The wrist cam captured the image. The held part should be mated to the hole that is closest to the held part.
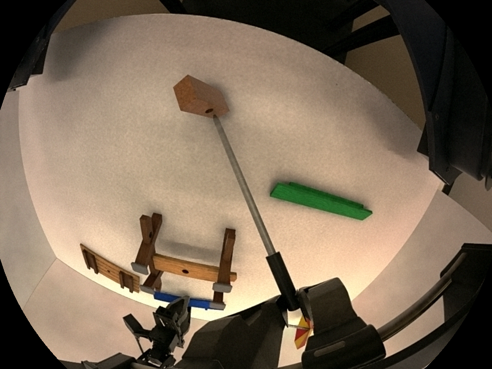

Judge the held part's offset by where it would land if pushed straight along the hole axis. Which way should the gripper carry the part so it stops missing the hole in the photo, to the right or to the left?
It should carry it to the left.

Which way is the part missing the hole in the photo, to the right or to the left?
It's missing it to the right.

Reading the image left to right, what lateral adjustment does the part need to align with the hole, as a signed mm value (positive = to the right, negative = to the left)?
-3.0 mm

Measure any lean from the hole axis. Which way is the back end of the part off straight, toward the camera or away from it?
Toward the camera, by 21°.

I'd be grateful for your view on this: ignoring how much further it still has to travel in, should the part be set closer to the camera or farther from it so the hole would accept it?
closer

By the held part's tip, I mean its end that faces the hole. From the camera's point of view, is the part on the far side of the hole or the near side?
The far side

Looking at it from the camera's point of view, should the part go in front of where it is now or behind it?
front
